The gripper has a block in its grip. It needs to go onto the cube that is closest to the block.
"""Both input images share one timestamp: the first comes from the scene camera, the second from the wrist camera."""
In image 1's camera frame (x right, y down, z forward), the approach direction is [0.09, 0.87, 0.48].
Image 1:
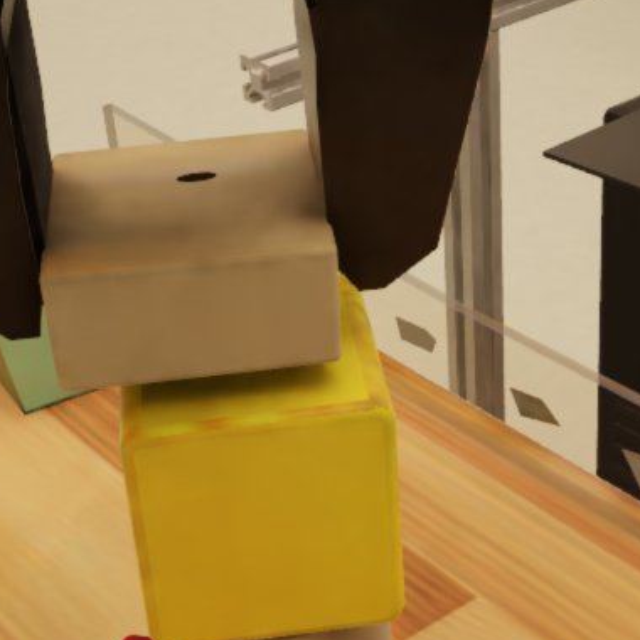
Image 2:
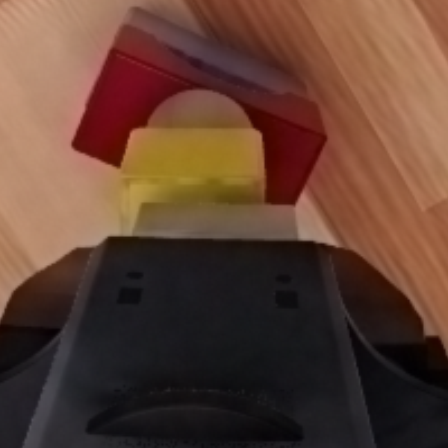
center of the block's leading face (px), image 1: (196, 308)
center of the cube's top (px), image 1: (246, 344)
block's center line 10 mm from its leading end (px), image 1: (186, 229)
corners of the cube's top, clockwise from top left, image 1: (123, 294), (355, 268), (390, 402), (119, 432)
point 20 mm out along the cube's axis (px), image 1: (229, 180)
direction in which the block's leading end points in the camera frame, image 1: [0.10, 0.87, 0.49]
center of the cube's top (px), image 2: (190, 248)
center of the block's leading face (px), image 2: (215, 271)
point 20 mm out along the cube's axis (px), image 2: (185, 297)
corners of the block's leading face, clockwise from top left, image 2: (139, 200), (294, 203), (287, 336), (140, 333)
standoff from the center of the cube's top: 3 mm
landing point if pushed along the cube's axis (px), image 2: (216, 263)
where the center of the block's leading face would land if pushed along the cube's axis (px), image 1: (199, 334)
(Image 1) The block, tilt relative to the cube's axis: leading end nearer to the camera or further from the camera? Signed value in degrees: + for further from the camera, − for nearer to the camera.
1
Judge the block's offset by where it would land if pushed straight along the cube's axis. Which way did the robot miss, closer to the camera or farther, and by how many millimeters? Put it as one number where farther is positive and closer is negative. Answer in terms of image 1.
+3 mm
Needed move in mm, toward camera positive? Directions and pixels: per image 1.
3 mm
